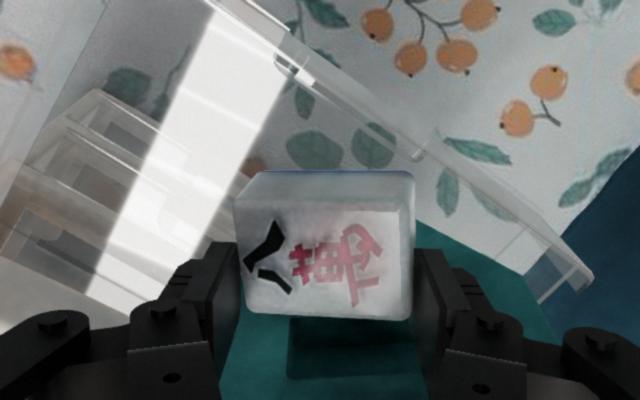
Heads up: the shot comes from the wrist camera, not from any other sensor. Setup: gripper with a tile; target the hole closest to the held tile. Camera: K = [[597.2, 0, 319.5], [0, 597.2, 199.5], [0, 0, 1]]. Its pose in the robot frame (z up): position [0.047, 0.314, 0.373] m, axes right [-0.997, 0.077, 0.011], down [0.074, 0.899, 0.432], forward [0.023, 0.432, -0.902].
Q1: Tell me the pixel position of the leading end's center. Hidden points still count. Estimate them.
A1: (333, 297)
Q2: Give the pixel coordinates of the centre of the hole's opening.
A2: (374, 341)
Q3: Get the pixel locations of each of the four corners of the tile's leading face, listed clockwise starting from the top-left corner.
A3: (269, 273), (415, 279), (409, 324), (246, 315)
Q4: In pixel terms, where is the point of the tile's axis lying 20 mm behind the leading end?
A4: (328, 231)
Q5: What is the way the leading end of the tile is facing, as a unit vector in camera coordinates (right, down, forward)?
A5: [0.08, 0.92, 0.39]
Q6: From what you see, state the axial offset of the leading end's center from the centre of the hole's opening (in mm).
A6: 13.2
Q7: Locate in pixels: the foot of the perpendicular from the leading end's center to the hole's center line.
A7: (372, 302)
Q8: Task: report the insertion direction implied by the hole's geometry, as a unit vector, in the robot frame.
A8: [0.00, 1.00, 0.00]
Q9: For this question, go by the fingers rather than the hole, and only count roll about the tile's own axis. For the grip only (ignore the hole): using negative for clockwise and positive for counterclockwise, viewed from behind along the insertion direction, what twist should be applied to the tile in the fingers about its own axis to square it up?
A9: 11°
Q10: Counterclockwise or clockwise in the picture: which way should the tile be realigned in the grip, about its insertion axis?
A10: counterclockwise
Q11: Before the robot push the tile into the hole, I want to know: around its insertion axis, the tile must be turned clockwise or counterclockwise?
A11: Counterclockwise
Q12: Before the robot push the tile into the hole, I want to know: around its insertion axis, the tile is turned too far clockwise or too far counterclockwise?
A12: Too far clockwise
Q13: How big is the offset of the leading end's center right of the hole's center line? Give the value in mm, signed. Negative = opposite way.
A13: -10.5
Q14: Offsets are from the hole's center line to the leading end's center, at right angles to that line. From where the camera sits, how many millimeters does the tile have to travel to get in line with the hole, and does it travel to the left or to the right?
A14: 10.5 mm, to the right
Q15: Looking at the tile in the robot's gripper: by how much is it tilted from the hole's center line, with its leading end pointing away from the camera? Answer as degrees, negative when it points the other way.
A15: -2
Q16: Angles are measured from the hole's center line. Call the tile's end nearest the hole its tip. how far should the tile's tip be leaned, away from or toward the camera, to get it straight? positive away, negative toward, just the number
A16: +2°
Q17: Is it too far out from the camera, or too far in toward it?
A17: Too far out from the camera, 3.3 mm.
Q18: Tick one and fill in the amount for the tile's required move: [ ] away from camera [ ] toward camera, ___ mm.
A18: Toward camera, 3.3 mm
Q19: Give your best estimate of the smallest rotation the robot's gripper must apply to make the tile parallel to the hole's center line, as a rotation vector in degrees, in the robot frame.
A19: [-2, 0, 0]
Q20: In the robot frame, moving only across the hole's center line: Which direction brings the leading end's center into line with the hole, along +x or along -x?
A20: -x
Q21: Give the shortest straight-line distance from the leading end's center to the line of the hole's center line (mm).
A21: 11.0
